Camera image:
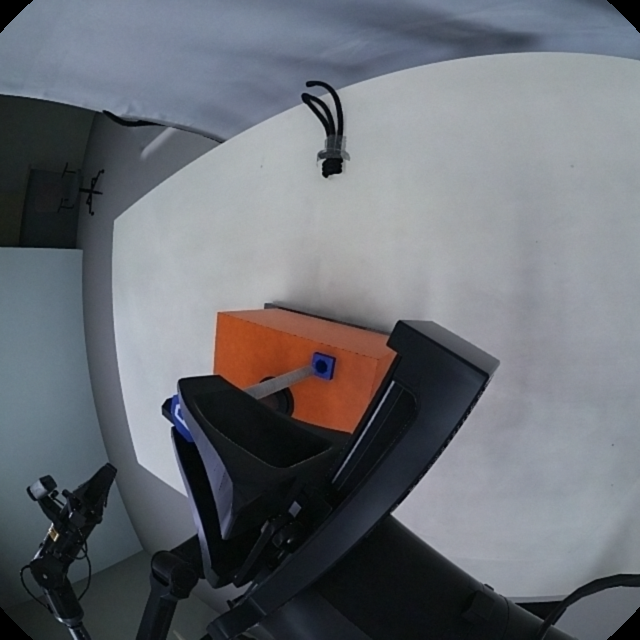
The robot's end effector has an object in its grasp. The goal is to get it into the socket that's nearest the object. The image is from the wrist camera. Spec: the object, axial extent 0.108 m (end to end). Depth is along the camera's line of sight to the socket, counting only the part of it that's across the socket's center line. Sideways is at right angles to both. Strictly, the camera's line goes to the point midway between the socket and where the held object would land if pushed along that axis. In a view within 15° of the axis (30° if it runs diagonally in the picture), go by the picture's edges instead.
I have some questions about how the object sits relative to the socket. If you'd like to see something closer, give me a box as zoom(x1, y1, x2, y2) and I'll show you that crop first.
zoom(280, 330, 380, 430)
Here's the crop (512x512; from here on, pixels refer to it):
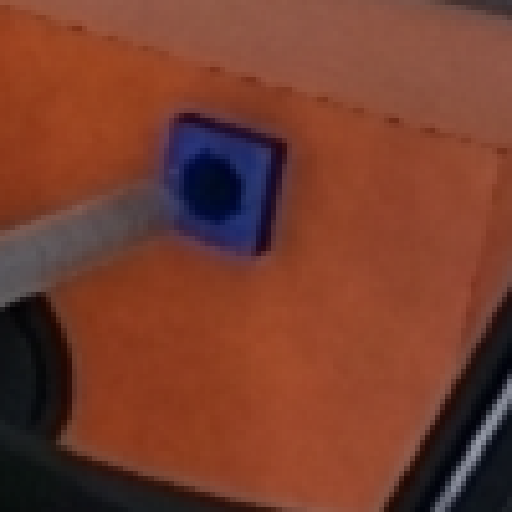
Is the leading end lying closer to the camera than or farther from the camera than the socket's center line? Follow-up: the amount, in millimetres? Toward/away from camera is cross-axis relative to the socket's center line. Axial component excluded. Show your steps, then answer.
Leading end at (162, 205), socket at (211, 187)
Gap along the axis ≈ 10.5 mm
Pushed straight in, it lands at (200, 190)
Its miss has a component of 10.9 px farther from the camera
Scale that way ≈ 5.85 px/mm
Offset = 10.9 / 5.85 = 1.9 mm
Answer: 1.9 mm farther
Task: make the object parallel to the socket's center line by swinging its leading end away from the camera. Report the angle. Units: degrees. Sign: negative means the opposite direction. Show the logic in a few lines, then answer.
If it were straight, the object would be seen about 34° from end-on
It's seen about 33° from end-on
Its rear end leans 34 - 33 = 1° closer to the camera, so its leading end points farther from the camera
Answer: -1
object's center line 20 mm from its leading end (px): (82, 237)
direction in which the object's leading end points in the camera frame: [0.49, -0.07, 0.87]
